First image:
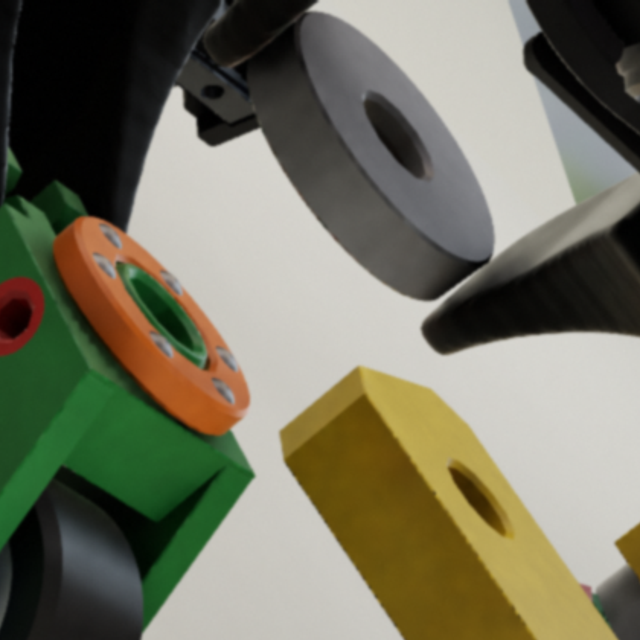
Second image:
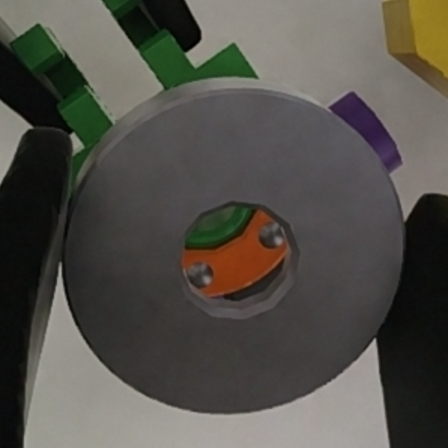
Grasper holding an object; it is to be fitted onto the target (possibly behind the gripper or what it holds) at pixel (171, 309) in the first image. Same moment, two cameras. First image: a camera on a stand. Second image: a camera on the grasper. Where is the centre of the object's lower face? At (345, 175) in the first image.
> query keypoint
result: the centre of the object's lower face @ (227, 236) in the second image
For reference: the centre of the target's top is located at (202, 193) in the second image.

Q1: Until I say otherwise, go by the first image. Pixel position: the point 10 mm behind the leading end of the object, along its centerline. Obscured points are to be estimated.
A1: (396, 137)

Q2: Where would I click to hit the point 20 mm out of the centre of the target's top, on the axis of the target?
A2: (267, 227)

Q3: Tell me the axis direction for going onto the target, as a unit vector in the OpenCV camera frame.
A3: [-0.74, 0.63, 0.22]

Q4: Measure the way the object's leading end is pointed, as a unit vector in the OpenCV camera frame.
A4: [-0.75, 0.55, 0.35]

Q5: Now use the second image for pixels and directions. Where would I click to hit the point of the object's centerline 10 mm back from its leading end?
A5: (237, 260)

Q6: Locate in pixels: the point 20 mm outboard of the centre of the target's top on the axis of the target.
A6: (210, 209)

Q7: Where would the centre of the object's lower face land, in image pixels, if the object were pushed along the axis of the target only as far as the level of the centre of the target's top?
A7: (209, 202)

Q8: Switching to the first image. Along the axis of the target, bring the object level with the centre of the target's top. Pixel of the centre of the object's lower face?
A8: (176, 319)

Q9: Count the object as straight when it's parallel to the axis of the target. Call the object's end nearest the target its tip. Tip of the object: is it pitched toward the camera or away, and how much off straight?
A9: Away, 8°

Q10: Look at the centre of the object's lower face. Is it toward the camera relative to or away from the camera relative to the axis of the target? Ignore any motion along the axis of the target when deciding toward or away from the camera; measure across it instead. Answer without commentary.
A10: Toward

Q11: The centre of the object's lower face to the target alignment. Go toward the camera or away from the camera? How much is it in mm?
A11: Away, 1.4 mm

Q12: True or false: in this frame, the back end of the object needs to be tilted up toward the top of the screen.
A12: True

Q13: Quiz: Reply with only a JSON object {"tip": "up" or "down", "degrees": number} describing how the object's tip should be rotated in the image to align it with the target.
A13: {"tip": "down", "degrees": 4}

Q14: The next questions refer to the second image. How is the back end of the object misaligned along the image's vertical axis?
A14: Tilted down
